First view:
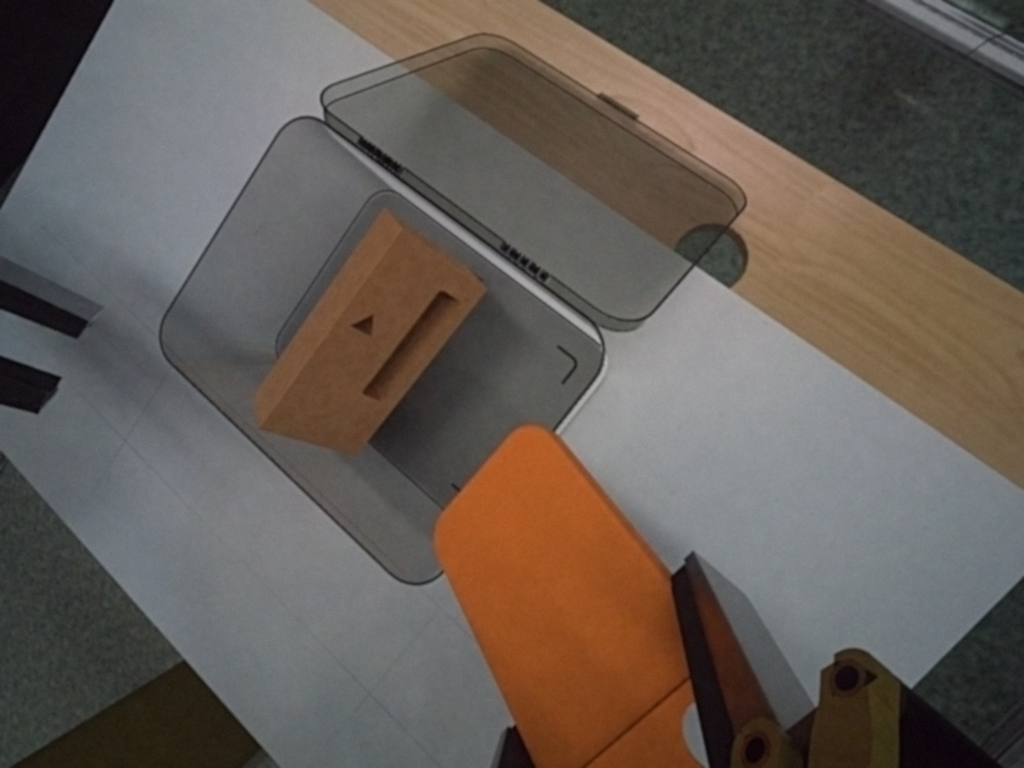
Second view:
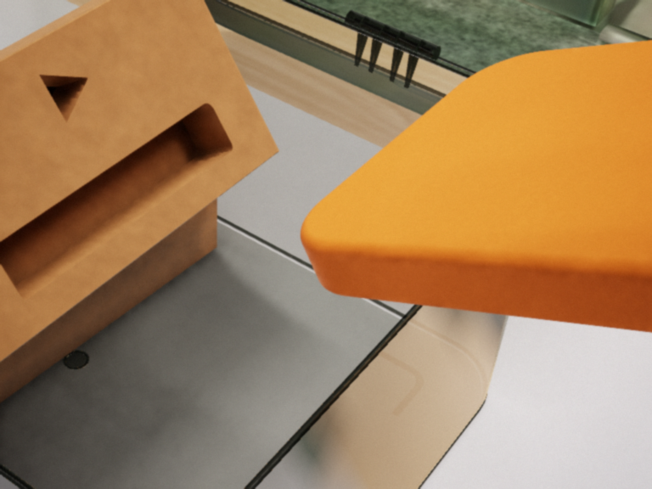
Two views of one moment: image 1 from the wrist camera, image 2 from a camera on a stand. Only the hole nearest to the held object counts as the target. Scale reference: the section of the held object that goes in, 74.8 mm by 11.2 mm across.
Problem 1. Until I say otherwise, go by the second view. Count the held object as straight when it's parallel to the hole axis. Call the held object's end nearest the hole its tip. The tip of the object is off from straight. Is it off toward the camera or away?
toward
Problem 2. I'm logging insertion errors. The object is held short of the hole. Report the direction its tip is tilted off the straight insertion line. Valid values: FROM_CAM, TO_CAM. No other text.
TO_CAM
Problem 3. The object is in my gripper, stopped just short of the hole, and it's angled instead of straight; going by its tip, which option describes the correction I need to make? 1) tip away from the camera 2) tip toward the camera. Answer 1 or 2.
1
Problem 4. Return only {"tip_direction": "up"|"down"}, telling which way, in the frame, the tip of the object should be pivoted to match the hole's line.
{"tip_direction": "down"}
